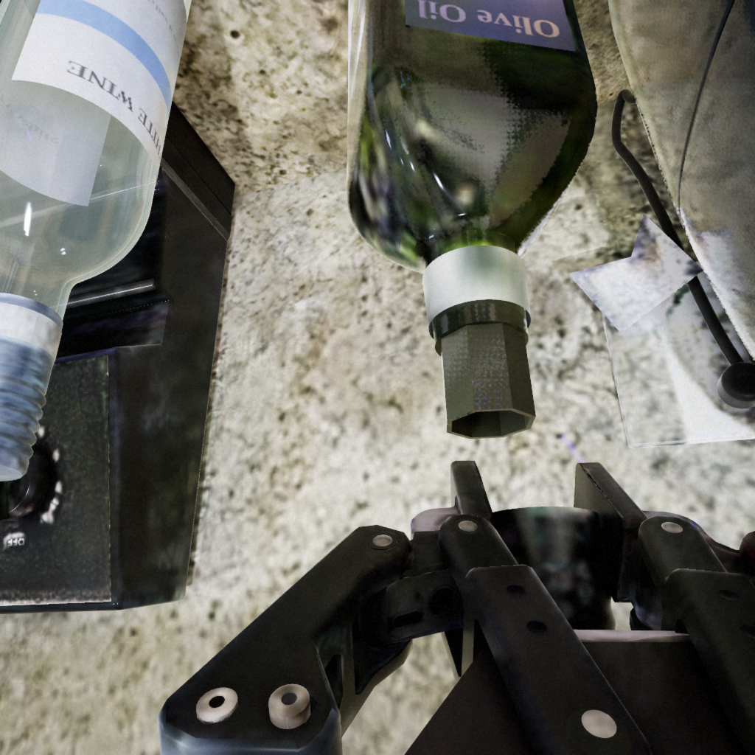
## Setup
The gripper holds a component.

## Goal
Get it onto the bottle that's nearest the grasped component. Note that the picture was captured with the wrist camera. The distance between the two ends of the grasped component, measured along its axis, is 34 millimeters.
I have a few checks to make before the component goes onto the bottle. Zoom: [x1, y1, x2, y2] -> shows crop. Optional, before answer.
[400, 350, 690, 640]
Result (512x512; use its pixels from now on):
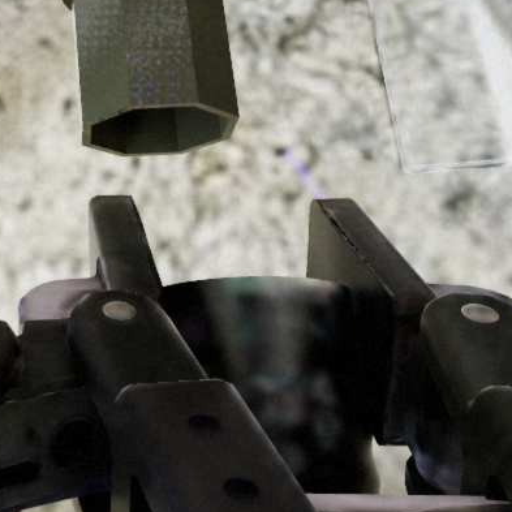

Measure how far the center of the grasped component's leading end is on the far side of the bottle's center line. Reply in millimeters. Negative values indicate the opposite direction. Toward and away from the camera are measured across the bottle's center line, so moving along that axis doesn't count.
5.8

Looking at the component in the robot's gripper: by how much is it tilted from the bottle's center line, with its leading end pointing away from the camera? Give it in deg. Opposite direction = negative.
0

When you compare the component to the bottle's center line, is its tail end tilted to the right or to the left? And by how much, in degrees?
1° left
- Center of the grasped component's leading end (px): (242, 297)
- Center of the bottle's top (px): (158, 131)
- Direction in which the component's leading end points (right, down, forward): [0.01, -0.91, 0.42]
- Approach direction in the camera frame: [-0.02, -0.91, 0.42]
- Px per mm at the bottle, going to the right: 6.4
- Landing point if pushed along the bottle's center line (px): (221, 137)
